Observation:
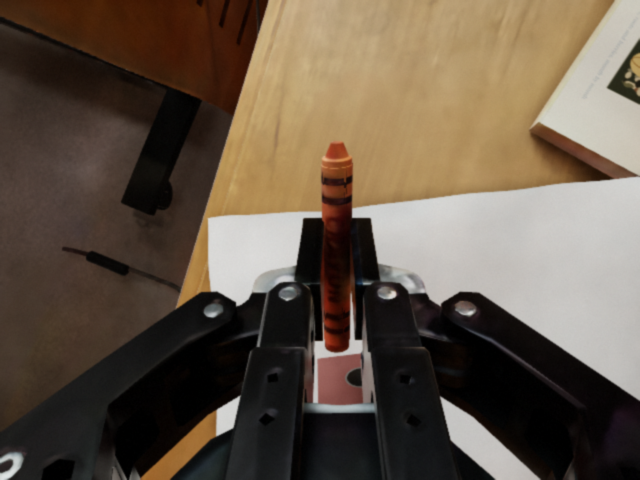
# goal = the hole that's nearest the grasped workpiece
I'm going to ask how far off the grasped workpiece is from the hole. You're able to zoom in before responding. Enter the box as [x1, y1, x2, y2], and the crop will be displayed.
[290, 260, 470, 440]
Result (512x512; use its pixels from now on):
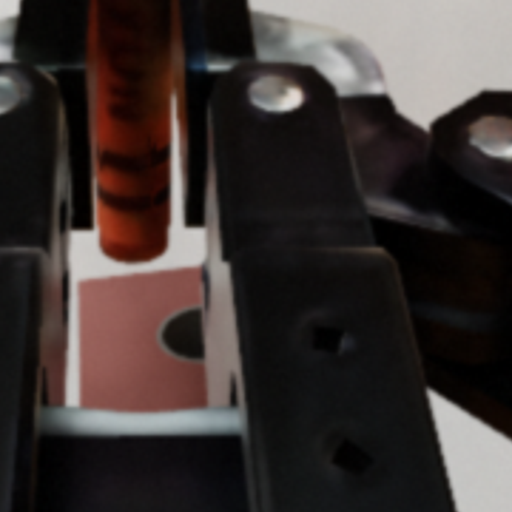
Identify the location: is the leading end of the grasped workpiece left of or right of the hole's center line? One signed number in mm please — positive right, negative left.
-8.2
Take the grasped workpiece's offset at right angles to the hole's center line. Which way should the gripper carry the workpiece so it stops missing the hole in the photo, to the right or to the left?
It should carry it to the right.
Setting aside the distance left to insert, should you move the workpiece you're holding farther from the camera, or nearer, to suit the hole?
Farther
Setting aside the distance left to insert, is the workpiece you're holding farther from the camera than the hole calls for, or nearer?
Nearer
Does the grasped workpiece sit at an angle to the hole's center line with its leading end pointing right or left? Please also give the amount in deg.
left, 7°
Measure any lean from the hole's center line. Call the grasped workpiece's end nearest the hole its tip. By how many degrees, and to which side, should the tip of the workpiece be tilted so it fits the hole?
7° to the right
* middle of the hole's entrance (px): (205, 332)
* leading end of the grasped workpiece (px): (133, 247)
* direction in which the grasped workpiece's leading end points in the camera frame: [0.02, 0.89, 0.45]
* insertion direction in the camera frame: [0.14, 0.89, 0.44]
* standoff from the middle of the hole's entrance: 18.7 mm
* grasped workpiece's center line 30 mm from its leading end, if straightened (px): (104, 61)
